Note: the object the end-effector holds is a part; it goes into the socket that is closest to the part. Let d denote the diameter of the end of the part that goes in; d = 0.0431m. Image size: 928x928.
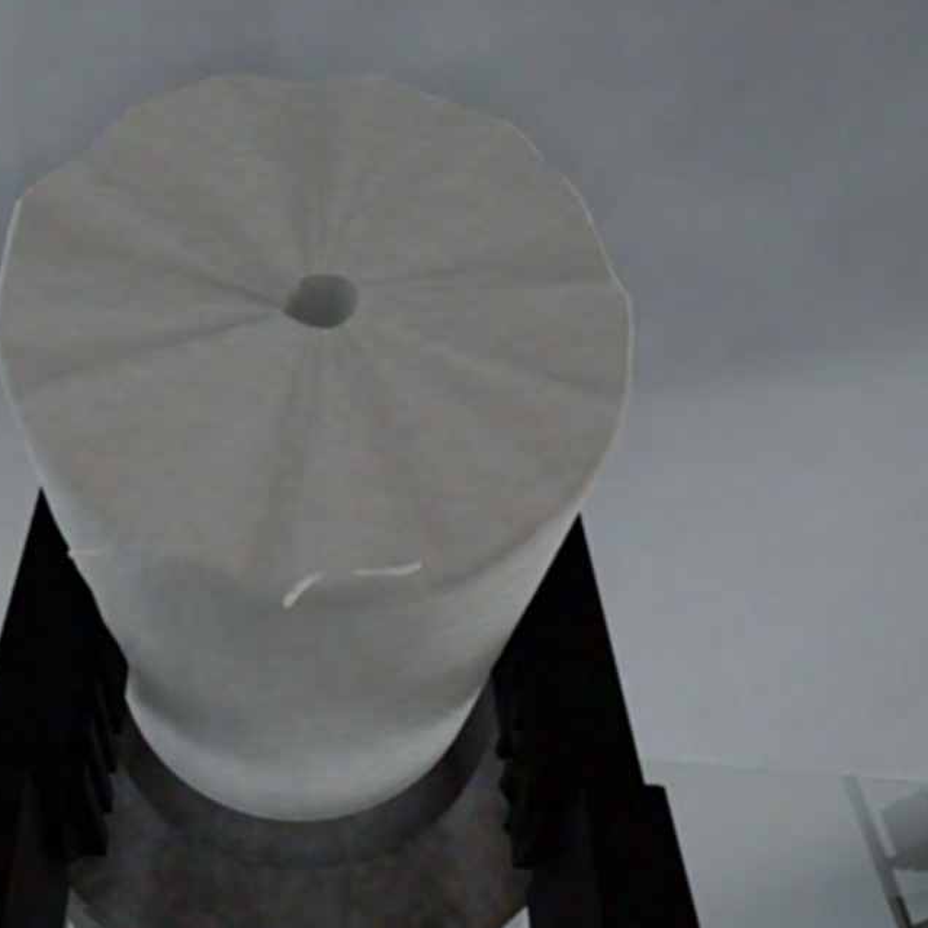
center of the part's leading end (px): x=299, y=641
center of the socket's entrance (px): x=299, y=674
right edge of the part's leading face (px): x=478, y=648
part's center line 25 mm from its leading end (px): x=304, y=556
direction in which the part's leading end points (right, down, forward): [-0.01, 0.42, 0.91]
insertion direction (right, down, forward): [0.00, 0.56, 0.83]
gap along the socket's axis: 4.0 mm
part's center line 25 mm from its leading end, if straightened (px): x=303, y=522
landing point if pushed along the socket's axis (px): x=298, y=657
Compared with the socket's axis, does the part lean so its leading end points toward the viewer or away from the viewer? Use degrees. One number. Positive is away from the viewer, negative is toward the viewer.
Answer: 9.0
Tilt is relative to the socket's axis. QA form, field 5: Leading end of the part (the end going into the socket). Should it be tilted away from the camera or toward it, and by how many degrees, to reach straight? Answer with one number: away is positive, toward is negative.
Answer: -9.0°
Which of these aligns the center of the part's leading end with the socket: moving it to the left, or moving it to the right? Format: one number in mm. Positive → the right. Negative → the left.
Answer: 0.2
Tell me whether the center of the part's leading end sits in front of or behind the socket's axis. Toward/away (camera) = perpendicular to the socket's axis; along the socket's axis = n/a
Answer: behind
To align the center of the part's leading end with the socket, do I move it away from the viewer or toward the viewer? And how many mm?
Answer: 2.3 mm toward
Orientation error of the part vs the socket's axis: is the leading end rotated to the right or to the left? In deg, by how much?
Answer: 0.5 degrees left
